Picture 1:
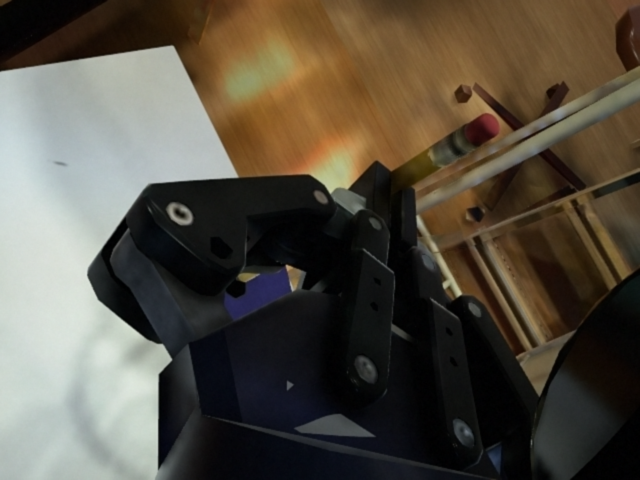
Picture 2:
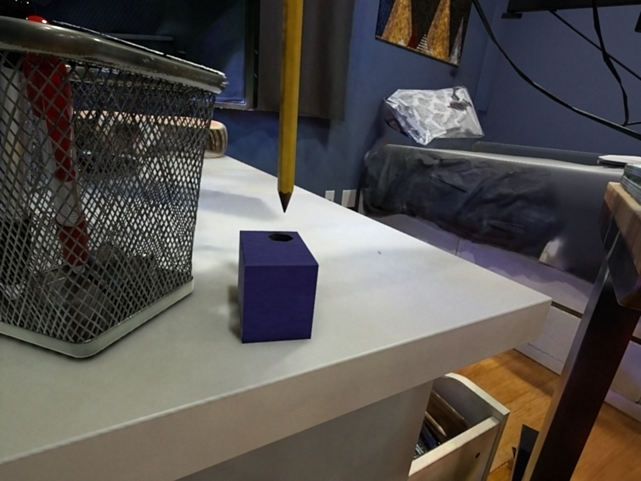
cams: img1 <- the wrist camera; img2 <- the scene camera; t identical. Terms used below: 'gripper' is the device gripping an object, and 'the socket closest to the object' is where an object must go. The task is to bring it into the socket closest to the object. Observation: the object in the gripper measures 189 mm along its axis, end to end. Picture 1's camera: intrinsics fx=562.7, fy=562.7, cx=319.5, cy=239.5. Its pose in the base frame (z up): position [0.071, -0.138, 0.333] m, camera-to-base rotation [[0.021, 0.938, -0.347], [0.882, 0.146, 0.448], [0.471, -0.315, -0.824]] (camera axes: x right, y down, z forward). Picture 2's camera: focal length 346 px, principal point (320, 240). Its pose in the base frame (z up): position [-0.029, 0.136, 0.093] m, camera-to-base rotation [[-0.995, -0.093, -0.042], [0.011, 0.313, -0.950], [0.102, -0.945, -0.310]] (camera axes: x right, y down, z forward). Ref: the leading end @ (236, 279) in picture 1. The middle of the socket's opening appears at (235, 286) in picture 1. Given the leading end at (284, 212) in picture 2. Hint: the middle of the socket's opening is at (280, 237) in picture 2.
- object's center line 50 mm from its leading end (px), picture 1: (275, 255)
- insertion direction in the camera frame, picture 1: [-0.47, 0.32, 0.82]
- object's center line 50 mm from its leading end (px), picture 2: (288, 108)
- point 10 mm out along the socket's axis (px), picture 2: (282, 218)
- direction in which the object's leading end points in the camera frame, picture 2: [-0.08, 0.94, 0.34]
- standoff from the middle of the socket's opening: 12.1 mm
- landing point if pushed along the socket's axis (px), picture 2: (282, 235)
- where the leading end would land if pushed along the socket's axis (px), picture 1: (229, 285)
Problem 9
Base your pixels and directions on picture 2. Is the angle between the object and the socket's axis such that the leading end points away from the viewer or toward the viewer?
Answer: away
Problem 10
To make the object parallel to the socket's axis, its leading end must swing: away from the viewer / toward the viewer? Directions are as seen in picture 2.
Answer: toward
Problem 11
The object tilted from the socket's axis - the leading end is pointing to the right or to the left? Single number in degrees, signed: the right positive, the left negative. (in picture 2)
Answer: 1.6
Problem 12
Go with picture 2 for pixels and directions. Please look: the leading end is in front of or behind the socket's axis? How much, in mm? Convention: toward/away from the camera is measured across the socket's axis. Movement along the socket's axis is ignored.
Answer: behind, 3.9 mm
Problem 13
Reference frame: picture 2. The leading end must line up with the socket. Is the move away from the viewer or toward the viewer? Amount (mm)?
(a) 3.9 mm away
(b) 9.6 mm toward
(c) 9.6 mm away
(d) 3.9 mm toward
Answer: d
